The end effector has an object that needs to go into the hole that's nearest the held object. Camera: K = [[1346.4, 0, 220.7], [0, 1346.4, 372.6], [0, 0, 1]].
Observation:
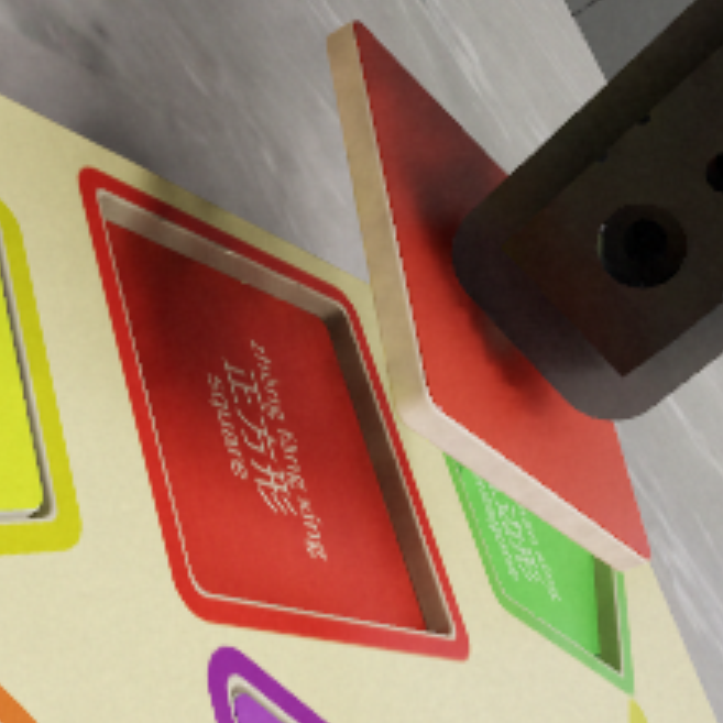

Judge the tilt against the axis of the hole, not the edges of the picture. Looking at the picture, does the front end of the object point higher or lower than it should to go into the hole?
higher
